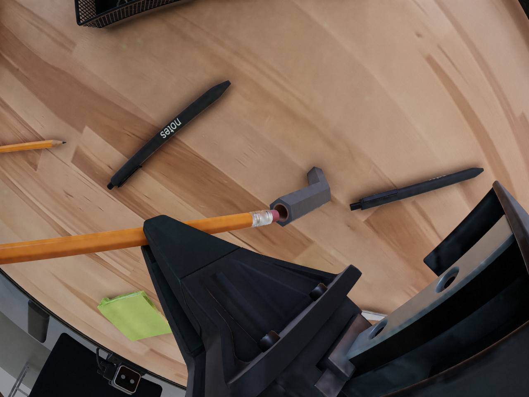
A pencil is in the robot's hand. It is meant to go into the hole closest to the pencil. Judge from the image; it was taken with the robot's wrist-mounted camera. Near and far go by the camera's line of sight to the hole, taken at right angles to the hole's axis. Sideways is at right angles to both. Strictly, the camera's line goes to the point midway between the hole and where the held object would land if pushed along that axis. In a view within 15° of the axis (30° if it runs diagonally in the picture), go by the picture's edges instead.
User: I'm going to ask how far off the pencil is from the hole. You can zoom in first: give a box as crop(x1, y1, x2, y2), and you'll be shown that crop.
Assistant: crop(230, 160, 330, 260)
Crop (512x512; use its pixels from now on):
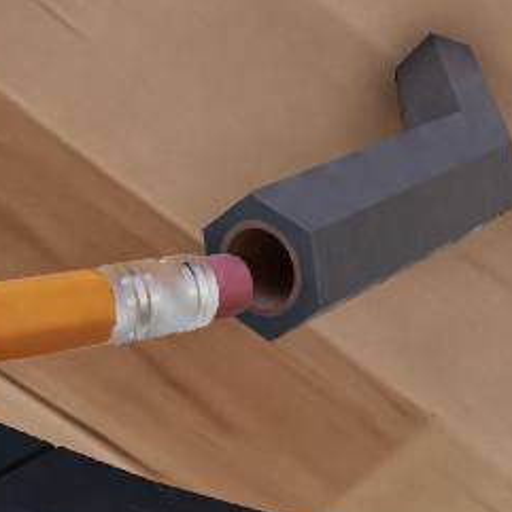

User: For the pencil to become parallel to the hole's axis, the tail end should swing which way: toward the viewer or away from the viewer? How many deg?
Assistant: 8 degrees toward

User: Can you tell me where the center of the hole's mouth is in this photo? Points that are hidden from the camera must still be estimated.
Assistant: (259, 268)

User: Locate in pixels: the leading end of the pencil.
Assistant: (235, 284)

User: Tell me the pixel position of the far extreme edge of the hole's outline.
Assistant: (230, 282)

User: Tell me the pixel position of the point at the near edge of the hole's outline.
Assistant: (289, 254)

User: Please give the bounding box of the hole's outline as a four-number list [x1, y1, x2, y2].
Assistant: [225, 228, 294, 308]

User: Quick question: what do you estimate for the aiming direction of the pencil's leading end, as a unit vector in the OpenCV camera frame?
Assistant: [0.78, -0.09, 0.62]

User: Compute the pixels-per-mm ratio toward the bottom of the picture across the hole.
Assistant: 9.2

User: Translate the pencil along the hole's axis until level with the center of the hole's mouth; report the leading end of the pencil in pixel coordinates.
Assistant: (261, 272)
